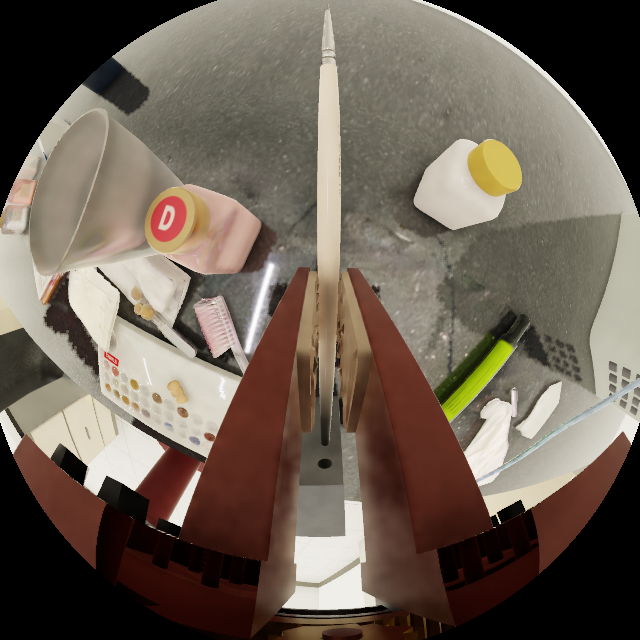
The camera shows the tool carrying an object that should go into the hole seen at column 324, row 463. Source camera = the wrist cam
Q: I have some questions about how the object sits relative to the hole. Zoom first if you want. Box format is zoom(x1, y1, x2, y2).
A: zoom(260, 370, 370, 480)
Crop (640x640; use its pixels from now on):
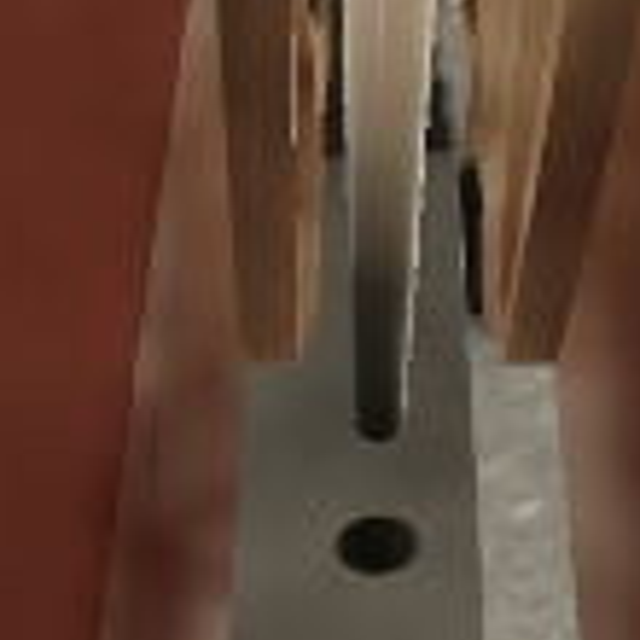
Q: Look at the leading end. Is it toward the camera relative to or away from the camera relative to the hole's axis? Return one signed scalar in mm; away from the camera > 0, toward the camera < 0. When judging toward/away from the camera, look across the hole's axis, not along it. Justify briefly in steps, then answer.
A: Leading end at [378, 431], hole at [377, 544]
Gap along the axis ≈ 4.7 mm
Pushed straight in, it lands at [382, 469]
Its miss has a component of 74.0 px away from the camera
Scale that way ≈ 8.09 px/mm
Offset = 74.0 / 8.09 = 9.1 mm
=> 9.1
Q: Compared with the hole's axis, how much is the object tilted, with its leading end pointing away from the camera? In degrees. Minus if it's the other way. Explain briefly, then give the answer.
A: Leading end at [378, 431]
30 mm back along its center line: [384, 192]
If it were straight, that would be at [348, 135]
The difference has a component of 50.0 px toward the camera
At about 7.06 px/mm, that's 50.0 / 7.06 = 7.1 mm
Its back end leans asin(7.1 / 30) = 14° that way, so its leading end points away from the camera
=> 14
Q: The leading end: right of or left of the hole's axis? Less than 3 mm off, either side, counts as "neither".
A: neither
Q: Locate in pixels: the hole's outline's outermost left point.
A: [335, 548]
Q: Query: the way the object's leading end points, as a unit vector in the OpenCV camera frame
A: [0.00, 0.91, 0.42]
